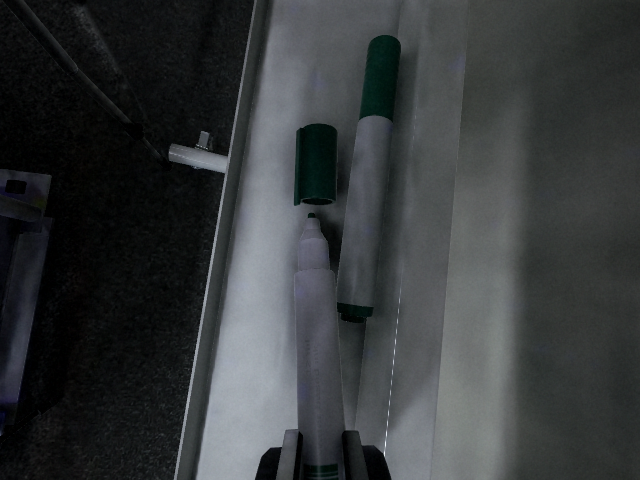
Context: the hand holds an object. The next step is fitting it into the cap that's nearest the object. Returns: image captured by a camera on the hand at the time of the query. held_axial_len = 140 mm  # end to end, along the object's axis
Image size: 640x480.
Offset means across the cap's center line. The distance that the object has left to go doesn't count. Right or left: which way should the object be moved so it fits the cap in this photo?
right
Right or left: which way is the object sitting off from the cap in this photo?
left
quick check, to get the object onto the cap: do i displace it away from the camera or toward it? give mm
toward the camera, 4.4 mm
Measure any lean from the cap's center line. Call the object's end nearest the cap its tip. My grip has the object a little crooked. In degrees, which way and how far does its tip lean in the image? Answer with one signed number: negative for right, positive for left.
4°
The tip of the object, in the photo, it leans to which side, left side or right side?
left
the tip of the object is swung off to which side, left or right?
left
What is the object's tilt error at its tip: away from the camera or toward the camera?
The tip is off by 19° away from the camera.
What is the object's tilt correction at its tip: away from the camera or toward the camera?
The tip needs 19° toward the camera.
